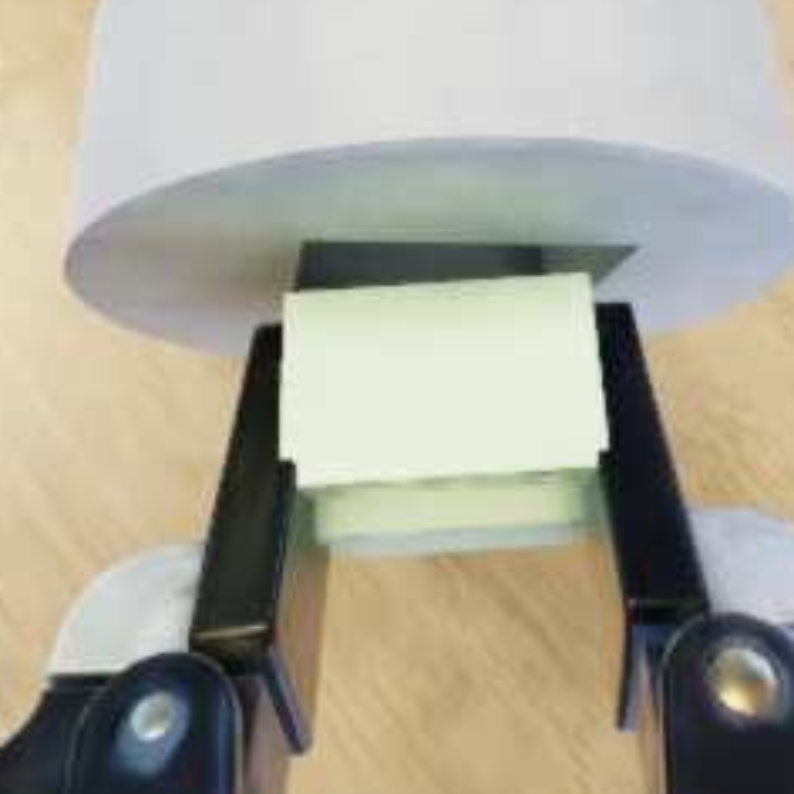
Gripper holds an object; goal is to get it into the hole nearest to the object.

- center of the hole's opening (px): (446, 292)
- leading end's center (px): (446, 324)
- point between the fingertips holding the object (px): (448, 367)
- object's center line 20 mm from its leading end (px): (454, 504)
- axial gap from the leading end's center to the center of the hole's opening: 5 mm
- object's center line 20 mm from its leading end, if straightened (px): (454, 504)
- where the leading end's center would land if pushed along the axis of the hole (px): (445, 284)
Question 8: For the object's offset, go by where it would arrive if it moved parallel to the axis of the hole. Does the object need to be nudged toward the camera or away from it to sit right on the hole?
Away from it
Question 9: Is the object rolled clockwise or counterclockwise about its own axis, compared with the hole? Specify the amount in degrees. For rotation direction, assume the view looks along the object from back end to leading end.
counterclockwise, 14.5 degrees
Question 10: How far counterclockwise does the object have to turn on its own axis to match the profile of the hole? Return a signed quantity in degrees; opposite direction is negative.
-14.5
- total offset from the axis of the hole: 3 mm
